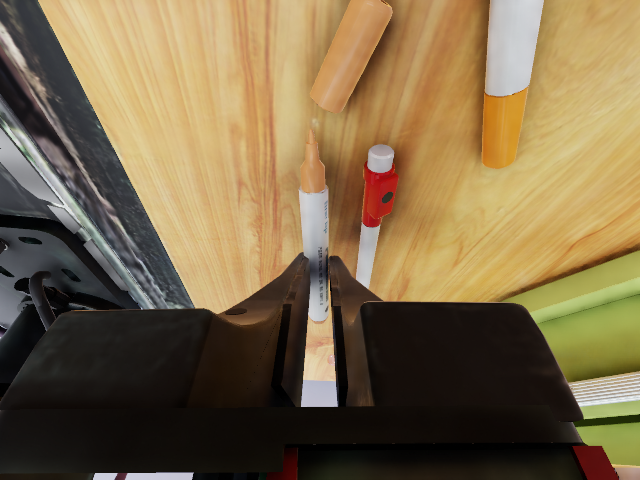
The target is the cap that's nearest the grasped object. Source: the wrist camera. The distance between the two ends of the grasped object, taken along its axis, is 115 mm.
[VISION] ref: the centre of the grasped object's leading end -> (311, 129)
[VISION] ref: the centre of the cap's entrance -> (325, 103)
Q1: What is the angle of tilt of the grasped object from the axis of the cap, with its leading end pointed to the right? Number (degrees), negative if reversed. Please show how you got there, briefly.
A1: Leading end at (311, 129)
50 mm back along its center line: (315, 235)
If it were straight, that would be at (270, 214)
The difference has a component of 48.0 px to the right
At about 2.02 px/mm, that's 48.0 / 2.02 = 23.8 mm
Its tail end leans asin(23.8 / 50) = 28° that way, so its leading end points to the left
Answer: -28
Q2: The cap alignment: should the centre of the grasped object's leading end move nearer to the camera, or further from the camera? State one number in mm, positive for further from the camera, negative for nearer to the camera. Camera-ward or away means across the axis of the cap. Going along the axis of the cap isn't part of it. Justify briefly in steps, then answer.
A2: Leading end at (311, 129), cap at (325, 103)
Gap along the axis ≈ 10.8 mm
Pushed straight in, it lands at (323, 102)
Its miss has a component of 0.9 px nearer to the camera
Scale that way ≈ 1.08 px/mm
Offset = 0.9 / 1.08 = 0.8 mm
Answer: 0.8
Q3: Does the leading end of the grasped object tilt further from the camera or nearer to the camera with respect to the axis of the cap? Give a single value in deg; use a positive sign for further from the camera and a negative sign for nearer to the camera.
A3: 8
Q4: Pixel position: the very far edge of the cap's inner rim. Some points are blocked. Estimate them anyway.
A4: (328, 97)
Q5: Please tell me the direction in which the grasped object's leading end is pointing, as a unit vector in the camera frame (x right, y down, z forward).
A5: [-0.02, -0.79, -0.61]
